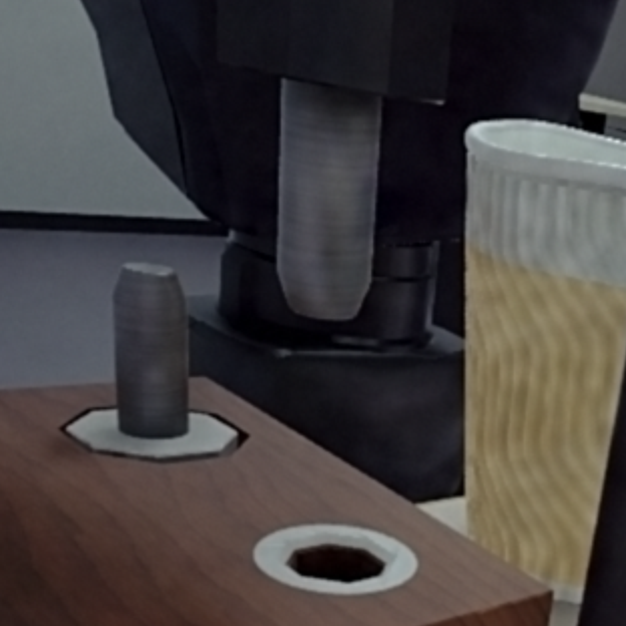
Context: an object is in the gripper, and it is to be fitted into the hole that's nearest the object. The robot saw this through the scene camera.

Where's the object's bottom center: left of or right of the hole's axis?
left
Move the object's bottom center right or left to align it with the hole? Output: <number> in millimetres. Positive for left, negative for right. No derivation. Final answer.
-3.3
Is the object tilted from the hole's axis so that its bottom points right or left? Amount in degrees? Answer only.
0°
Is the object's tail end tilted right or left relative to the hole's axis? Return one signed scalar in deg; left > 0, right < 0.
0
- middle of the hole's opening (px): (337, 557)
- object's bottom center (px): (322, 312)
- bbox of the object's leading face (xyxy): [284, 302, 360, 321]
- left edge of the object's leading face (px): (284, 307)
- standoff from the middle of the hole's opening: 31.3 mm
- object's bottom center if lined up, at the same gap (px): (352, 313)
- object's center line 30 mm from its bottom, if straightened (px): (338, 17)
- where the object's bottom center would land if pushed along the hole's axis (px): (310, 559)
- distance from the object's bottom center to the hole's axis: 3.5 mm
